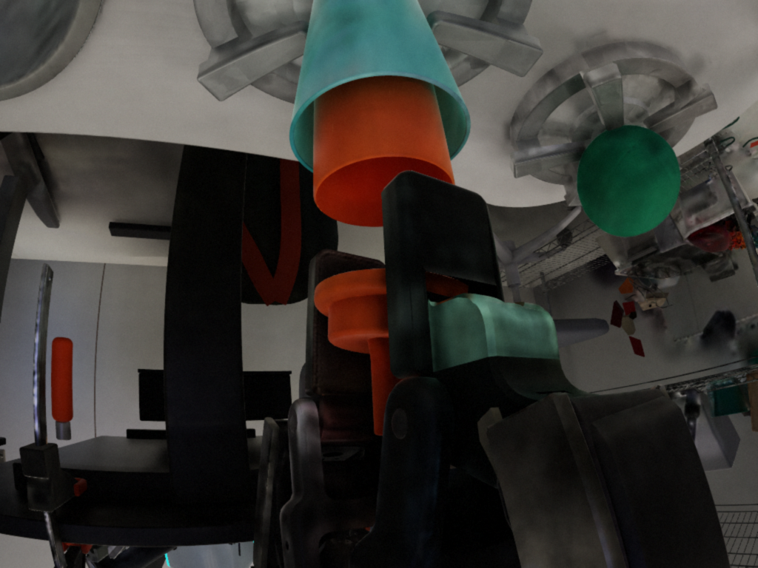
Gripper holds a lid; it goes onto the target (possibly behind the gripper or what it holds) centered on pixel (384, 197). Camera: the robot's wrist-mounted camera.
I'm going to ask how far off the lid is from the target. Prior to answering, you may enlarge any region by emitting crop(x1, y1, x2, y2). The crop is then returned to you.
crop(110, 0, 550, 440)
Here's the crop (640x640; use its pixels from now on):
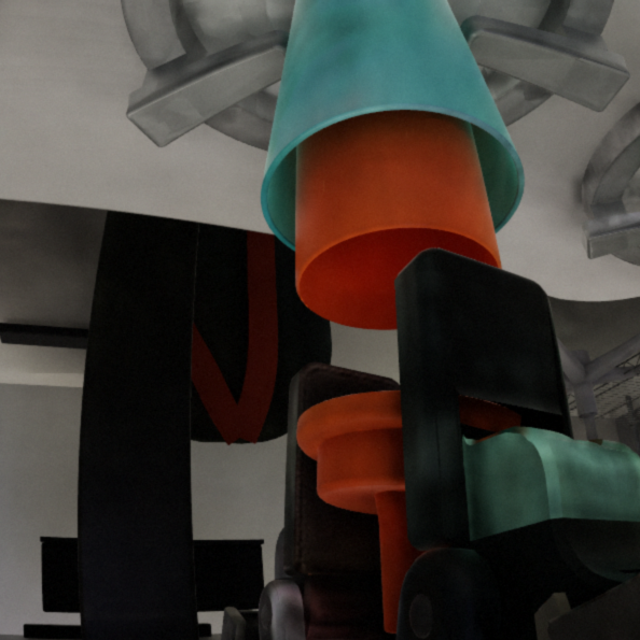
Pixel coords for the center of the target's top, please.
[399, 286]
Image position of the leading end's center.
[414, 433]
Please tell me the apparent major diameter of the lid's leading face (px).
234 px
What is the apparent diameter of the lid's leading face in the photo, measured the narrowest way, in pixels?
72 px
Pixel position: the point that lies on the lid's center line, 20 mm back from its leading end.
[408, 564]
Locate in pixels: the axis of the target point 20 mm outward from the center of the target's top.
[412, 396]
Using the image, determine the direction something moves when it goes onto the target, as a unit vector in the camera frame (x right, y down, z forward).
[-0.09, -0.95, 0.30]
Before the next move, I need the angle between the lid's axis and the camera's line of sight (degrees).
73°
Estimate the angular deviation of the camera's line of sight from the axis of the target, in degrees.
60°
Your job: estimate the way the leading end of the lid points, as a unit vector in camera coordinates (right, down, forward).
[0.05, -0.94, 0.33]
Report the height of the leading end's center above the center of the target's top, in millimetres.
26.0 mm
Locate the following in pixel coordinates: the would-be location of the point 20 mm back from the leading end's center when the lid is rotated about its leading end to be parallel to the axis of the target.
[428, 564]
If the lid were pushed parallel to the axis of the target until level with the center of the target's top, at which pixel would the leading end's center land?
[398, 285]
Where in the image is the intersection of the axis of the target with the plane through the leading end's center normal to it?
[416, 433]
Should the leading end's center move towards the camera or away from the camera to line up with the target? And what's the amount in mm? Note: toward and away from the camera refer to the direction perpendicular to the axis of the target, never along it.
away, 0.3 mm
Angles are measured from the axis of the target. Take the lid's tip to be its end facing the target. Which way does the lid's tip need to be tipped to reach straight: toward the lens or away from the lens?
Toward the lens, by 2°.
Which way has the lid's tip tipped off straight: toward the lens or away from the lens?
Away from the lens, by 2°.
